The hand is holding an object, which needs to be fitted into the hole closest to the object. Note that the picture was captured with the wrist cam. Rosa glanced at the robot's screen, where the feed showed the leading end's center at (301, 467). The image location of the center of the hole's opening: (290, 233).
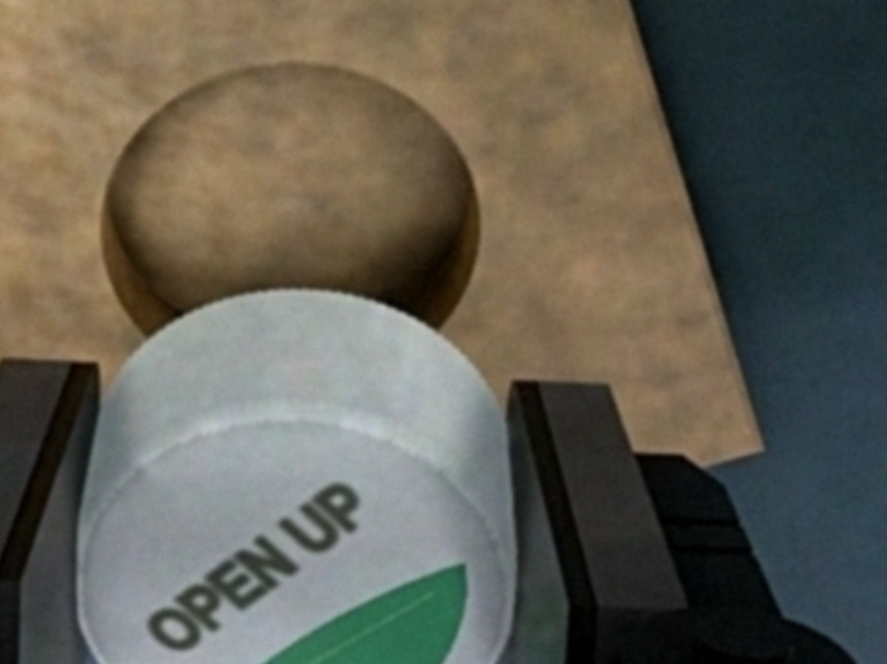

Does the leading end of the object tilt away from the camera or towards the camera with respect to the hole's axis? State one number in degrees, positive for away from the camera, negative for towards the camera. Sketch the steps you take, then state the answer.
Leading end at (301, 467)
10 mm back along its center line: (295, 558)
If it were straight, that would be at (304, 556)
The difference has a component of 1.9 px away from the camera
At about 11.83 px/mm, that's 1.9 / 11.83 = 0.2 mm
Its tail end leans asin(0.2 / 10) = 1° that way, so its leading end points towards the camera
Answer: -1

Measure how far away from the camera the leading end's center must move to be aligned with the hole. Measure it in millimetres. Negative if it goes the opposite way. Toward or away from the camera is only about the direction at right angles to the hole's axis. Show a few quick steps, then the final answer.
Leading end at (301, 467), hole at (290, 233)
Gap along the axis ≈ 32.9 mm
Pushed straight in, it lands at (293, 238)
Its miss has a component of 5.7 px away from the camera
Scale that way ≈ 10.0 px/mm
Offset = 5.7 / 10.0 = 0.6 mm
Answer: -0.6

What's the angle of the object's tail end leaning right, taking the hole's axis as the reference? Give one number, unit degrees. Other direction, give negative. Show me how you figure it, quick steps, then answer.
Leading end at (301, 467)
10 mm back along its center line: (295, 558)
If it were straight, that would be at (304, 556)
The difference has a component of 9.2 px left
At about 14.54 px/mm, that's 9.2 / 14.54 = 0.6 mm
Its tail end leans asin(0.6 / 10) = 3° that way, so its leading end points right
Answer: -3
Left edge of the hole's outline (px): (100, 239)
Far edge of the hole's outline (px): (295, 393)
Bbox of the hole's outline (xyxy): [101, 62, 480, 392]
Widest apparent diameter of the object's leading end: 424 px
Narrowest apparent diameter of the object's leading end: 345 px
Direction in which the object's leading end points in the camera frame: [0.04, -0.40, 0.92]
